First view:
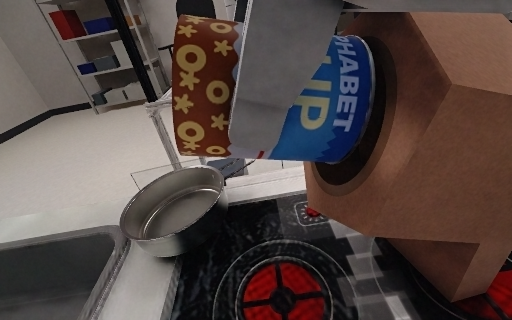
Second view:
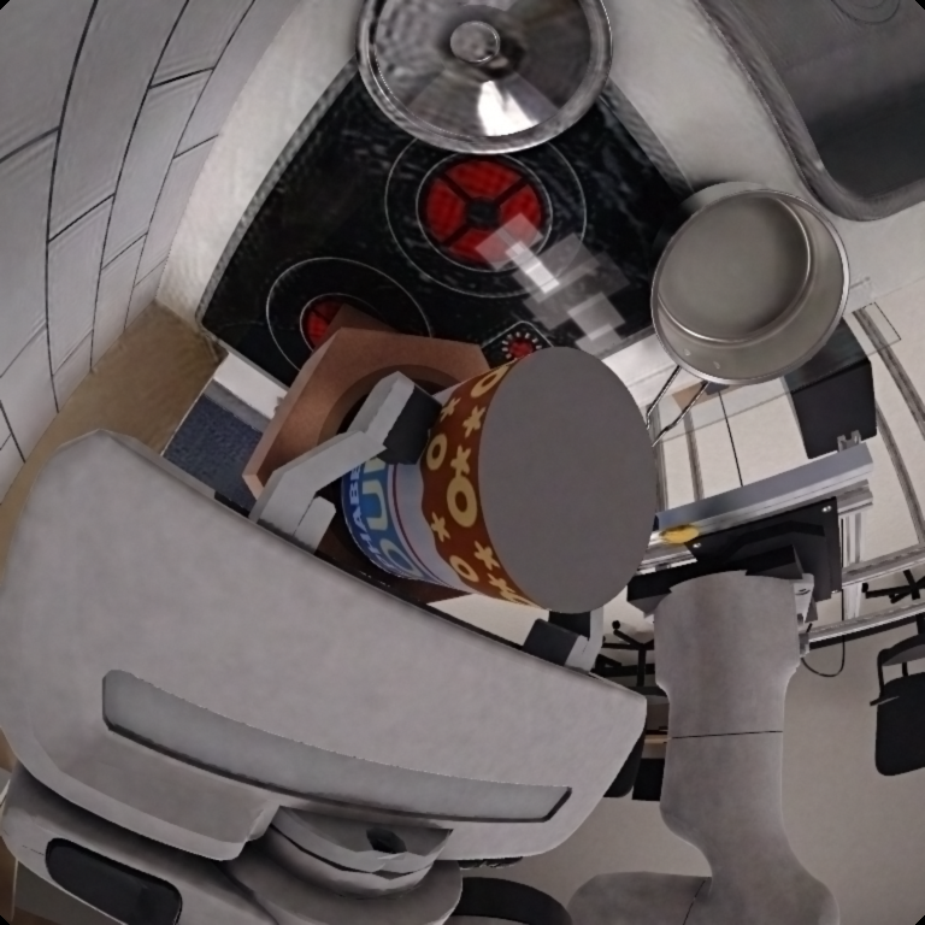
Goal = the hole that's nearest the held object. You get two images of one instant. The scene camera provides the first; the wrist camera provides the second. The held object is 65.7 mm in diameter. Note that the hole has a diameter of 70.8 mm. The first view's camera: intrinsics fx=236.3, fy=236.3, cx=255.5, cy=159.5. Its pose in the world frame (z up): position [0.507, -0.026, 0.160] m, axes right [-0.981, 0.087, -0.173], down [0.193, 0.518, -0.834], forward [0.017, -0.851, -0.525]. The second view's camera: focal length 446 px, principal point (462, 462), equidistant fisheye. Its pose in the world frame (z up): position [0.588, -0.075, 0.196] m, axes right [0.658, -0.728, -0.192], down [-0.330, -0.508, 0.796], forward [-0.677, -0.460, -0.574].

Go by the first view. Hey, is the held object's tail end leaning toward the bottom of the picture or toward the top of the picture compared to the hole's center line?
down
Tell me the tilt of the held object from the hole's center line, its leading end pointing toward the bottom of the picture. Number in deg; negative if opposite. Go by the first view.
-4
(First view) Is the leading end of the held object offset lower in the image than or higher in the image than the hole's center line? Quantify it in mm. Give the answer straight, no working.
higher, 8.3 mm
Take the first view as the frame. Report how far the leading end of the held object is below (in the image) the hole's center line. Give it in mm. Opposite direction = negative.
-8.3
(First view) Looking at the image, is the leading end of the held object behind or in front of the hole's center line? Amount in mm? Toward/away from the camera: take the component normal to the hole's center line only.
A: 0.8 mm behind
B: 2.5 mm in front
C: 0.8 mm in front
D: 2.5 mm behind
D
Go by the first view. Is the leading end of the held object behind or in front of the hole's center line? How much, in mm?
behind, 2.5 mm
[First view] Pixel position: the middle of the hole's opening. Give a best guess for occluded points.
(339, 120)
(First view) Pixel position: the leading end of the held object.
(336, 103)
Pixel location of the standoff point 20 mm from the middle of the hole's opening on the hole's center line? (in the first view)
(304, 114)
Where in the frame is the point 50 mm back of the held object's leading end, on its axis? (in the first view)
(244, 95)
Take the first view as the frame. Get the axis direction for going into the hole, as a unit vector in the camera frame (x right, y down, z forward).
[0.98, 0.11, 0.17]
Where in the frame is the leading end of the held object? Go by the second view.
(423, 492)
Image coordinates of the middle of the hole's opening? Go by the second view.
(418, 469)
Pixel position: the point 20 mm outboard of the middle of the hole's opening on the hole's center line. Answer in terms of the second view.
(445, 468)
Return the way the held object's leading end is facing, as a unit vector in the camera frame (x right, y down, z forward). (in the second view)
[-0.56, 0.10, 0.83]
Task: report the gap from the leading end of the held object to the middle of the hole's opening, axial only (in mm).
2.6 mm
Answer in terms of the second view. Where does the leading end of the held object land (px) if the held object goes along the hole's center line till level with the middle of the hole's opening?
(420, 492)
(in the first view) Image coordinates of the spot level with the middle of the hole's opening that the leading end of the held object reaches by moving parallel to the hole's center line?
(340, 104)
